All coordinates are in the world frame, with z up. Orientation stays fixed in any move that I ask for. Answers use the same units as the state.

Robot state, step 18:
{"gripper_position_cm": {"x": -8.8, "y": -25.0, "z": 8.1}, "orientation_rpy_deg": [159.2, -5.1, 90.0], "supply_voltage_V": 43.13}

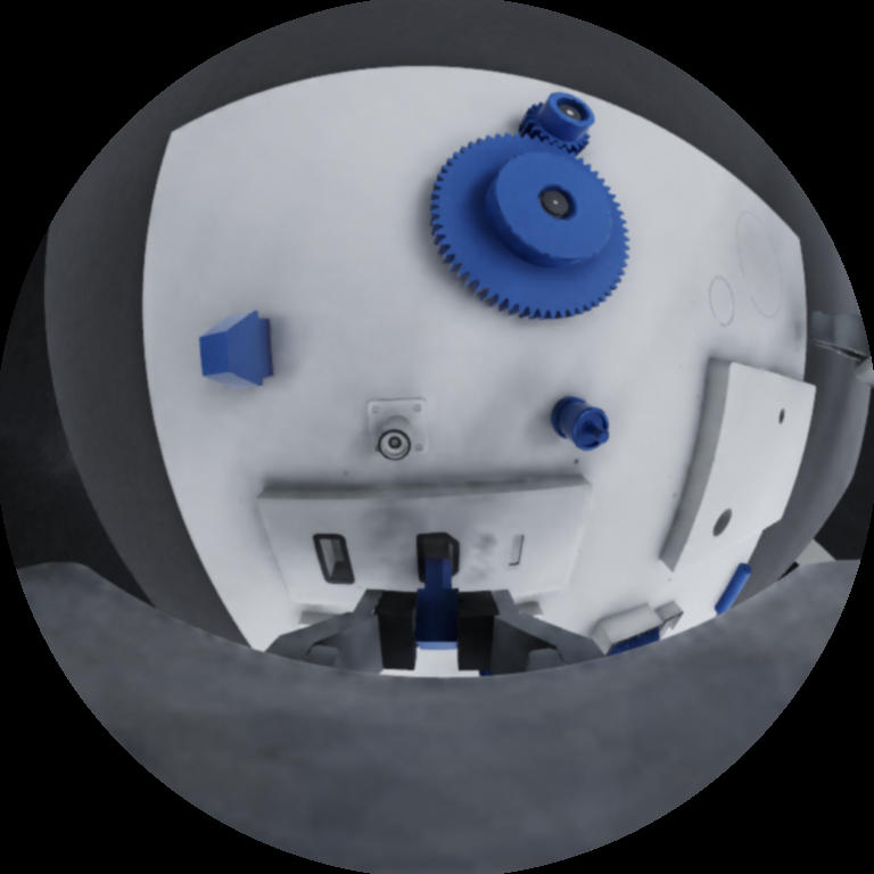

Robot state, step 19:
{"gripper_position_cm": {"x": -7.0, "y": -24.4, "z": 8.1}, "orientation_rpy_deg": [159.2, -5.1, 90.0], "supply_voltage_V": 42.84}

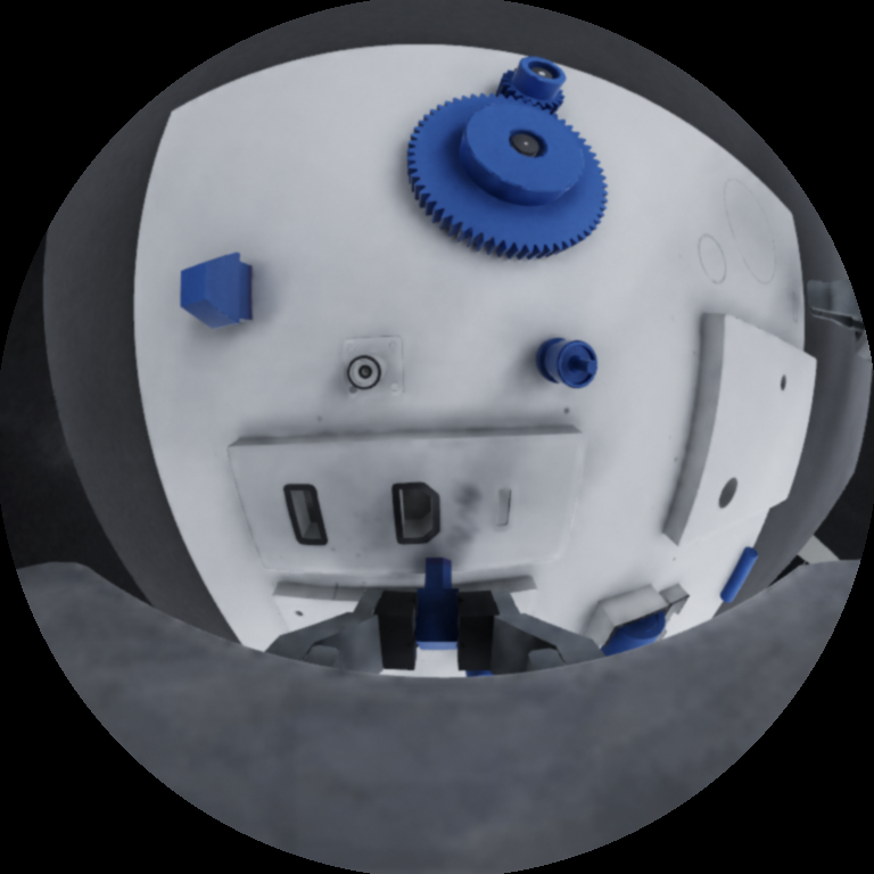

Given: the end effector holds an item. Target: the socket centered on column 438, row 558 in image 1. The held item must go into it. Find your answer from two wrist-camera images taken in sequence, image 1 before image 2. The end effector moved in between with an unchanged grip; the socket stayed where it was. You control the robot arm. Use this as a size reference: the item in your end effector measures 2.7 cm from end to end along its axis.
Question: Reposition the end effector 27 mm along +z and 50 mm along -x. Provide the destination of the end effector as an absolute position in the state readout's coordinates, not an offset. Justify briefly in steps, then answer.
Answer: Now at {"x": -7.0, "y": -24.4, "z": 8.1}
Move by {"x": -5.0, "y": 0.0, "z": 2.7}
x: -7.0 - 5.0 = -12.0
y: -24.4 + 0.0 = -24.4
z: 8.1 + 2.7 = 10.8
=> {"x": -12.0, "y": -24.4, "z": 10.8}
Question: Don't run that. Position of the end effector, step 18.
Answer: {"x": -8.8, "y": -25.0, "z": 8.1}
